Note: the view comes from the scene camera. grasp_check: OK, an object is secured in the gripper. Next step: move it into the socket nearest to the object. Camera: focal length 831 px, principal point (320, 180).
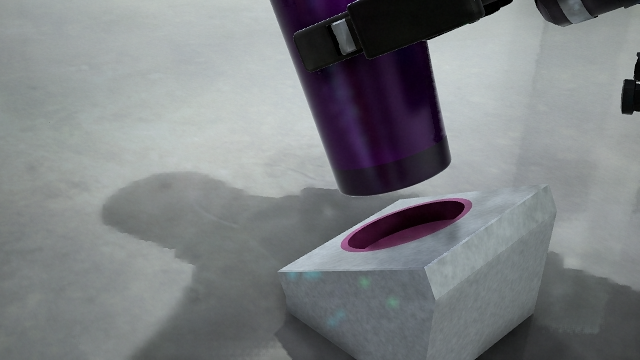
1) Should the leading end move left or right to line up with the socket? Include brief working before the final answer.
Leading end at (395, 176), socket at (405, 223)
Gap along the axis ≈ 28.4 mm
Pushed straight in, it lands at (410, 221)
Its miss has a component of 5.5 px right
Scale that way ≈ 1.73 px/mm
Offset = 5.5 / 1.73 = 3.2 mm
So: left
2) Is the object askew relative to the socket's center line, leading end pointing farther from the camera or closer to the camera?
farther
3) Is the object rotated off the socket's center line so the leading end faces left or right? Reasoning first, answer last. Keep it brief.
Leading end at (395, 176)
50 mm back along its center line: (372, 93)
If it were straight, that would be at (367, 94)
The difference has a component of 4.7 px right
At about 1.78 px/mm, that's 4.7 / 1.78 = 2.6 mm
Its back end leans asin(2.6 / 50) = 3° that way, so its leading end points left
So: left
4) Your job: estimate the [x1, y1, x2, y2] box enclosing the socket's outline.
[347, 200, 464, 248]
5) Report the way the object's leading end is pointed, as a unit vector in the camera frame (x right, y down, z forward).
[0.28, 0.93, 0.23]
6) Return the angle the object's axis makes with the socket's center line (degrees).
5 deg
